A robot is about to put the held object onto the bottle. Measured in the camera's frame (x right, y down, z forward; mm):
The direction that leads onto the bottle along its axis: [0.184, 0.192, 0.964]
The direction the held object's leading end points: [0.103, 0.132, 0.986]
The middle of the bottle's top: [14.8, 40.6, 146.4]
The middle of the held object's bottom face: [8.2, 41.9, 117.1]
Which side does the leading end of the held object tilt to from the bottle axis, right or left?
Left
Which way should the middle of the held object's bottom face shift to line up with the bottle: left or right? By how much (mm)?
1.3 mm right
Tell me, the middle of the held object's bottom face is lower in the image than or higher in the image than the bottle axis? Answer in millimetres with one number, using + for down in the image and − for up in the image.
+6.9
